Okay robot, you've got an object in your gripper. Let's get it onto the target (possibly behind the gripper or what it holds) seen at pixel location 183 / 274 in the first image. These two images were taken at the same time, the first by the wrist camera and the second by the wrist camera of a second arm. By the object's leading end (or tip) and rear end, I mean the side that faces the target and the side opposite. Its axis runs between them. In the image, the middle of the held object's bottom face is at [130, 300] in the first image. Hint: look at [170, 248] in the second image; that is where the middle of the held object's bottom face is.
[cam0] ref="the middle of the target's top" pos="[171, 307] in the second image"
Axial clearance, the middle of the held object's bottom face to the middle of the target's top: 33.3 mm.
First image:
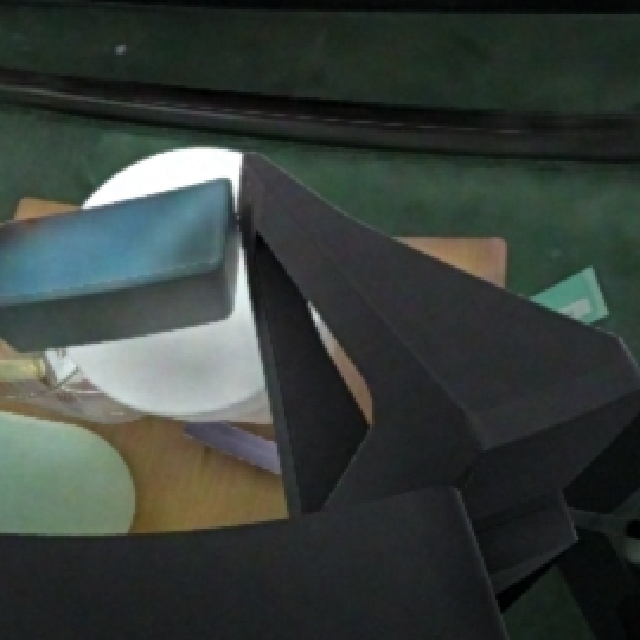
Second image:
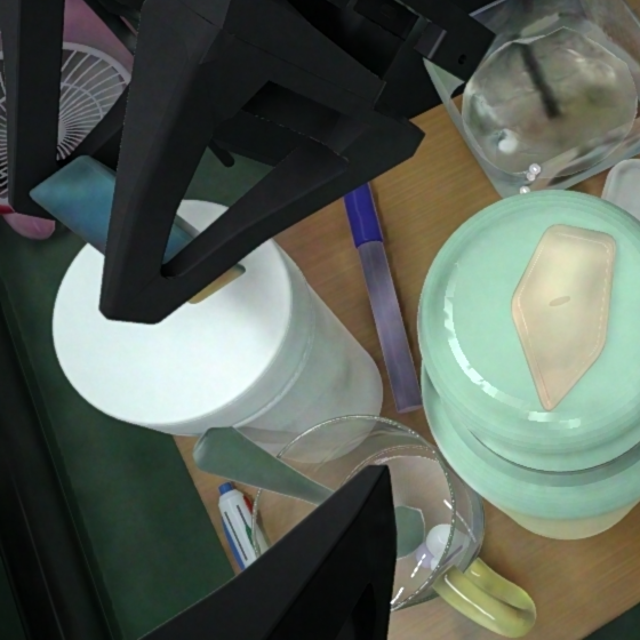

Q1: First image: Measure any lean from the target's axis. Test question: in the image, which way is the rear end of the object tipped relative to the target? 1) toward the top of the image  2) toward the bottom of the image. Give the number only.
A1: 1
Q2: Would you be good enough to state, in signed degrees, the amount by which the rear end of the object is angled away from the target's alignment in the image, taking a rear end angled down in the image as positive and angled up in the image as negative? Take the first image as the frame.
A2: -7.0°
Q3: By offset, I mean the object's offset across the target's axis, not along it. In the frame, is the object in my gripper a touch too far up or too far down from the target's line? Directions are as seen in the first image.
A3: down
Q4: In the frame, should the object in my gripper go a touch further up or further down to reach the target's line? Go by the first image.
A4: up
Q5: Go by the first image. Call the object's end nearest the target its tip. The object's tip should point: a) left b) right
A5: b
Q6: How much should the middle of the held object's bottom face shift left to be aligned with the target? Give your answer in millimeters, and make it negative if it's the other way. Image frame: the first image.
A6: -3.3
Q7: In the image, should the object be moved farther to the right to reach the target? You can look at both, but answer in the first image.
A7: Yes
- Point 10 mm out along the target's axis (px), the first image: [173, 263]
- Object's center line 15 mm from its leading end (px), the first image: [113, 271]
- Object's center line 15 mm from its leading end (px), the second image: [136, 230]
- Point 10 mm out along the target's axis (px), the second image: [157, 298]
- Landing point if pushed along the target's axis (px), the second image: [215, 282]
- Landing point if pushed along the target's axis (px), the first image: [172, 330]
